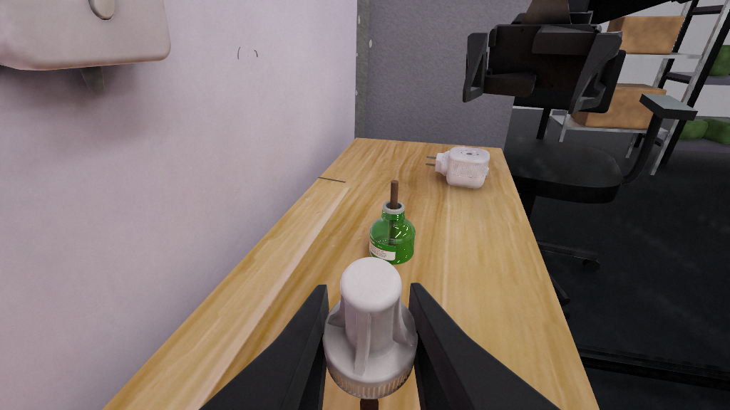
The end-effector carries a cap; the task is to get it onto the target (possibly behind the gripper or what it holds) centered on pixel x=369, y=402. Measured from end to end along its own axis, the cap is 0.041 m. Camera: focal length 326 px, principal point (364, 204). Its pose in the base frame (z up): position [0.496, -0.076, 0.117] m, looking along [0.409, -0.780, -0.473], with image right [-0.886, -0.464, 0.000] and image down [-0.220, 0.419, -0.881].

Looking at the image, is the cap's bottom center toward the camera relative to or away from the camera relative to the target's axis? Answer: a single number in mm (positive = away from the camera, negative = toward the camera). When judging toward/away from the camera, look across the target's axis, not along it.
-1.7
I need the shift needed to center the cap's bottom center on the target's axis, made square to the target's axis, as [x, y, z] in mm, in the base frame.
[0.7, -1.6, 0.0]
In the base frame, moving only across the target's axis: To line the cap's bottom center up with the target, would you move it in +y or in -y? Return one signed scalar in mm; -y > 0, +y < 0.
1.6
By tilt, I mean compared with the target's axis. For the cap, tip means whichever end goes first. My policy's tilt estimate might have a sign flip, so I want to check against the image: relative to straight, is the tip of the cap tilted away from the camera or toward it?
The tip is tilted away from the camera.
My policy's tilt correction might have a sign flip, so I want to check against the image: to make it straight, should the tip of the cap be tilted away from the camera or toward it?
The tip should be tilted toward the camera.
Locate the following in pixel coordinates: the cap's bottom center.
(369, 349)
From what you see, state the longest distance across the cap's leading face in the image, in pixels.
92 px
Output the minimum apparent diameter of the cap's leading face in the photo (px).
89 px
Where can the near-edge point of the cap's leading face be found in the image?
(369, 399)
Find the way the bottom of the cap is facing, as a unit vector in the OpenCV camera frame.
[0.00, 0.72, 0.69]
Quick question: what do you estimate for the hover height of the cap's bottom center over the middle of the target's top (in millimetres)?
32.4 mm
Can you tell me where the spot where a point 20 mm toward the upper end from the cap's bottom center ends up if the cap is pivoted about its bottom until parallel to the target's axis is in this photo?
(370, 304)
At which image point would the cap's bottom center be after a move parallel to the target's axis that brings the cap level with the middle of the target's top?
(369, 406)
